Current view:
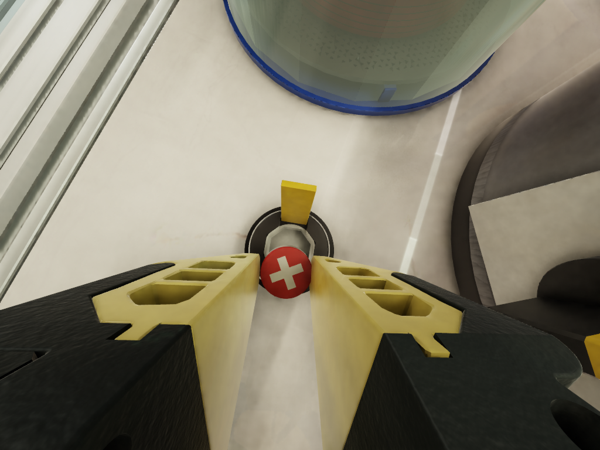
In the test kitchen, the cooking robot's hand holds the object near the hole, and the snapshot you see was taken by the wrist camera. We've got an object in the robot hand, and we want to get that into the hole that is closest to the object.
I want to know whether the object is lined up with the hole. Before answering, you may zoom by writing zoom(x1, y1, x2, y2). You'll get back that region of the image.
zoom(170, 150, 360, 340)
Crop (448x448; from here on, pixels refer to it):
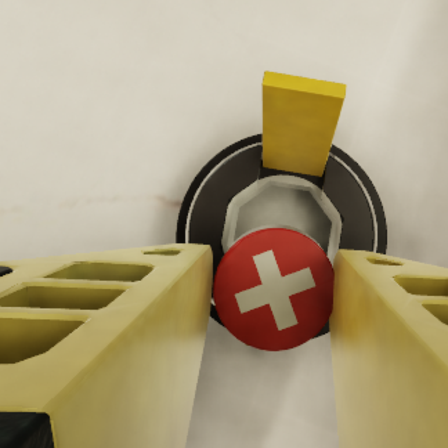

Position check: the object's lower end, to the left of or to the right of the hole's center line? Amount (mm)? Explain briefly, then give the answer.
Leading end at (275, 280), hole at (281, 241)
Gap along the axis ≈ 12.2 mm
Pushed straight in, it lands at (276, 276)
Its miss has a component of 4.4 px to the left
Scale that way ≈ 4.56 px/mm
Offset = 4.4 / 4.56 = 1.0 mm
Final answer: left, 1.0 mm

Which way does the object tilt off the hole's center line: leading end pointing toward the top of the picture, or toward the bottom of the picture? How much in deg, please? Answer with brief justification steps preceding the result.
Leading end at (275, 280)
10 mm back along its center line: (275, 292)
If it were straight, that would be at (273, 284)
The difference has a component of 8.2 px toward the bottom of the picture
At about 5.89 px/mm, that's 8.2 / 5.89 = 1.4 mm
Its back end leans asin(1.4 / 10) = 8° that way, so its leading end points toward the top of the picture
Final answer: up, 8°

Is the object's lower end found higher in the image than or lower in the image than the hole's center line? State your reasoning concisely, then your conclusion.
Leading end at (275, 280), hole at (281, 241)
Gap along the axis ≈ 12.2 mm
Pushed straight in, it lands at (276, 276)
Its miss has a component of 35.4 px toward the bottom of the picture
Scale that way ≈ 4.61 px/mm
Offset = 35.4 / 4.61 = 7.7 mm
Final answer: lower

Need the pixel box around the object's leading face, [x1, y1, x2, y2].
[217, 224, 331, 337]

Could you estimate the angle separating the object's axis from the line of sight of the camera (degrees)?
12°

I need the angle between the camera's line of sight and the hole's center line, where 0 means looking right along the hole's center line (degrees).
1°

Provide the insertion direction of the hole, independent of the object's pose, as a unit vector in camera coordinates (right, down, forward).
[-0.04, 0.14, 0.99]
